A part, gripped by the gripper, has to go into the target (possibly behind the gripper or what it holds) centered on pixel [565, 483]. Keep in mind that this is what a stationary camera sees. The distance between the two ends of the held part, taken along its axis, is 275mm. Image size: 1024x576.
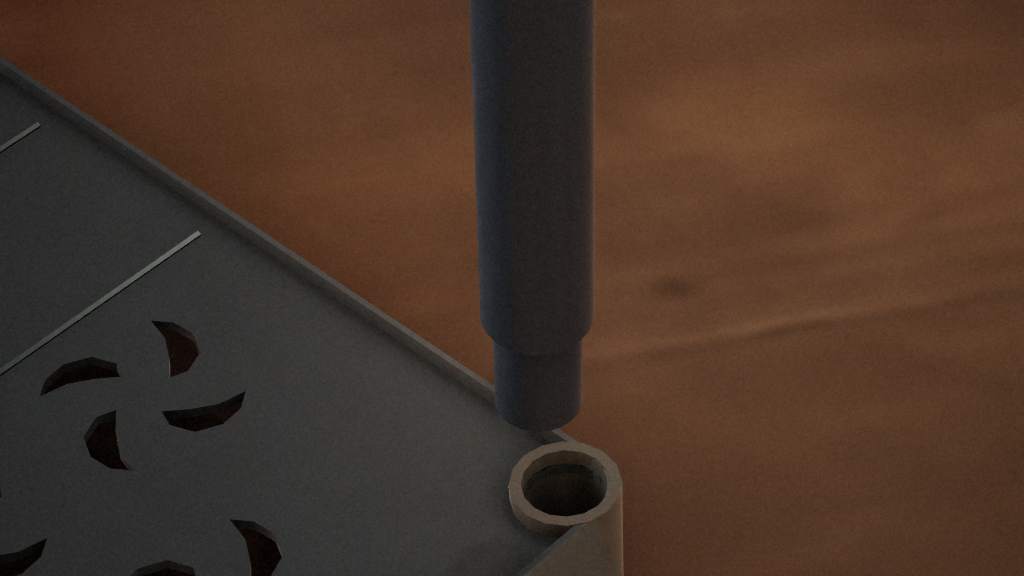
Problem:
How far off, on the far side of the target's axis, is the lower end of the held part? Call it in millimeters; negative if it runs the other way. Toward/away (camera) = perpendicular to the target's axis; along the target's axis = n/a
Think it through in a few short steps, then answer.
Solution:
Leading end at [538, 398], target at [565, 483]
Gap along the axis ≈ 20.2 mm
Pushed straight in, it lands at [542, 493]
Its miss has a component of 9.4 px nearer to the camera
Scale that way ≈ 5.06 px/mm
Offset = 9.4 / 5.06 = 1.9 mm
Answer: -1.9
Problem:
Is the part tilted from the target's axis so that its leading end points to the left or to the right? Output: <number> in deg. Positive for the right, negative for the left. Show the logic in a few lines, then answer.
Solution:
Leading end at [538, 398]
50 mm back along its center line: [534, 146]
If it were straight, that would be at [528, 137]
The difference has a component of 6.1 px to the right
At about 7.6 px/mm, that's 6.1 / 7.6 = 0.8 mm
Its rear end leans asin(0.8 / 50) = 1° that way, so its leading end points to the left
Answer: -1
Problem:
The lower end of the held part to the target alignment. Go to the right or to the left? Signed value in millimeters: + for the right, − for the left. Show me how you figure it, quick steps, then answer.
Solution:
Leading end at [538, 398], target at [565, 483]
Gap along the axis ≈ 20.2 mm
Pushed straight in, it lands at [542, 493]
Its miss has a component of 23.3 px to the left
Scale that way ≈ 6.8 px/mm
Offset = 23.3 / 6.8 = 3.4 mm
Answer: +3.4
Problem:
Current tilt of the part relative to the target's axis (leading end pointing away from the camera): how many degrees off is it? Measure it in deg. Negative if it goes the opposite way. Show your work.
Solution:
If it were straight, the part would be seen about 44° from end-on
It's seen about 42° from end-on
Its rear end leans 44 - 42 = 2° nearer to the camera, so its leading end points further from the camera
Answer: +2
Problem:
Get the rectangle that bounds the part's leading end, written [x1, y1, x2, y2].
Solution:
[494, 366, 582, 431]
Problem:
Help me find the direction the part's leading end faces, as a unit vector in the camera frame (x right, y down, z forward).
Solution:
[0.02, 0.69, 0.73]
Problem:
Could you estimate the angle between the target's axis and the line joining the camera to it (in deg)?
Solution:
42°
